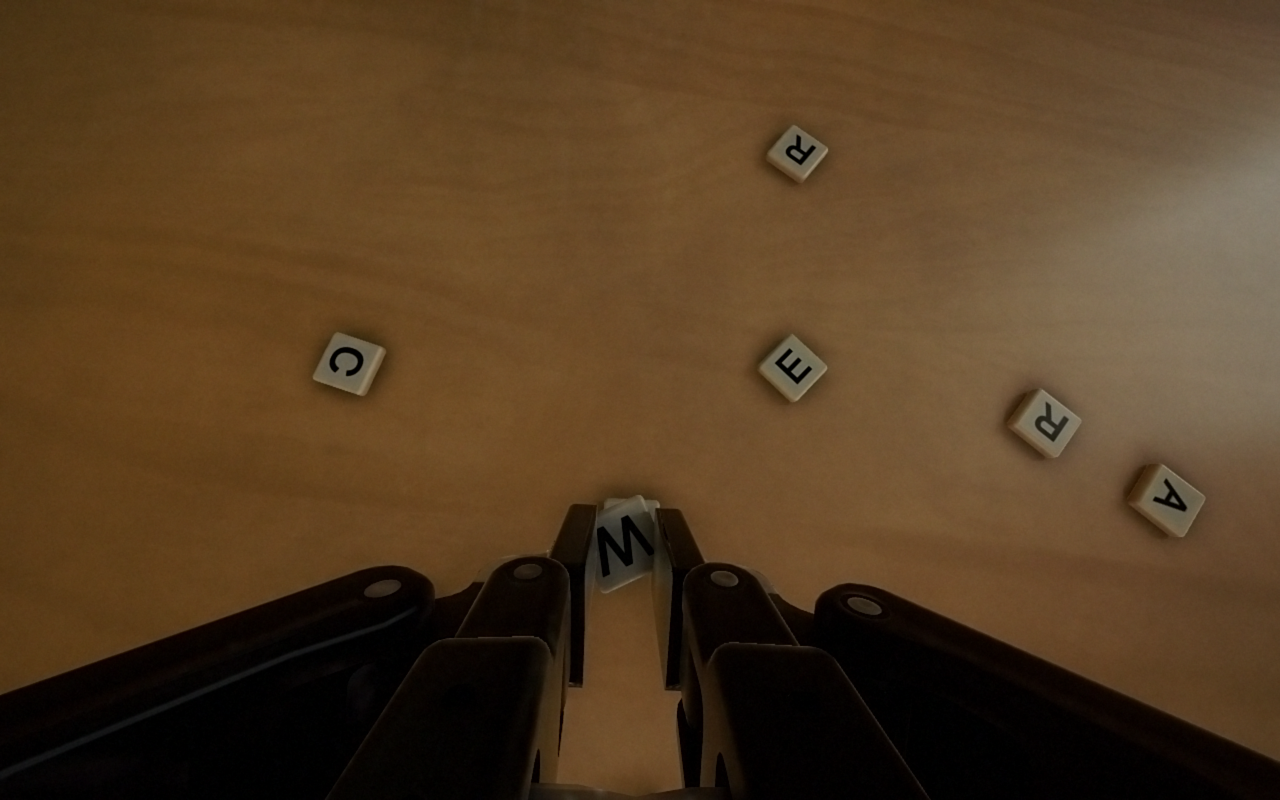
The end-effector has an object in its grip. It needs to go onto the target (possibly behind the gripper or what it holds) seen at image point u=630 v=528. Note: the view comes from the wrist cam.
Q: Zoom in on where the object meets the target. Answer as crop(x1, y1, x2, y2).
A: crop(560, 480, 690, 610)
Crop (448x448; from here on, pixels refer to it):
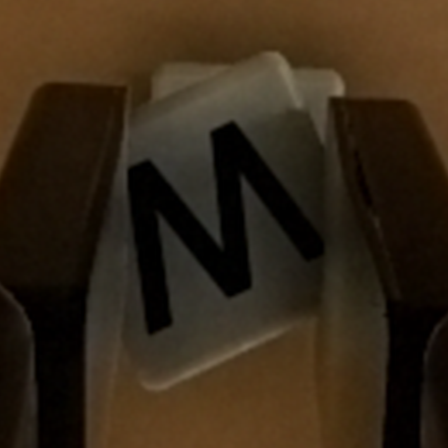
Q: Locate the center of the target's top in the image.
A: [244, 166]
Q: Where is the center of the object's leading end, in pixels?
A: [214, 212]
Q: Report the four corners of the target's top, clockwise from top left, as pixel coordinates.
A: [152, 61], [345, 70], [338, 274], [140, 265]
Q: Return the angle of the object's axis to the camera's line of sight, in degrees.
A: 6.3°
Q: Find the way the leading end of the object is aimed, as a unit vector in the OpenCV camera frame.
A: [-0.05, 0.21, 0.98]
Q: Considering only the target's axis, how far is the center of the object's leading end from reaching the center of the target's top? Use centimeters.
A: Hard to tell from nearly end-on: roughly 2.40 to 4.00 cm. A look from the side would help.
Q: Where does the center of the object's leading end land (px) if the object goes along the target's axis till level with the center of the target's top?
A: [218, 170]
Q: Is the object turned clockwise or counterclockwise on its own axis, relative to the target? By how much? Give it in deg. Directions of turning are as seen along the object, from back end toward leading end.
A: counterclockwise, 26.1°
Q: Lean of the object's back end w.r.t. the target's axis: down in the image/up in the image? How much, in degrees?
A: up, 0.8°
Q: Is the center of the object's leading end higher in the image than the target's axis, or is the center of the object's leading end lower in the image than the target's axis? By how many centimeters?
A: lower, 0.04 cm
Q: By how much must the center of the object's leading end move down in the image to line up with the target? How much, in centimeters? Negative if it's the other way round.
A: -0.04
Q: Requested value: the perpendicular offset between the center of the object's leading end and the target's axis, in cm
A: 0.25 cm
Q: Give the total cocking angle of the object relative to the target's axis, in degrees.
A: 1.5°
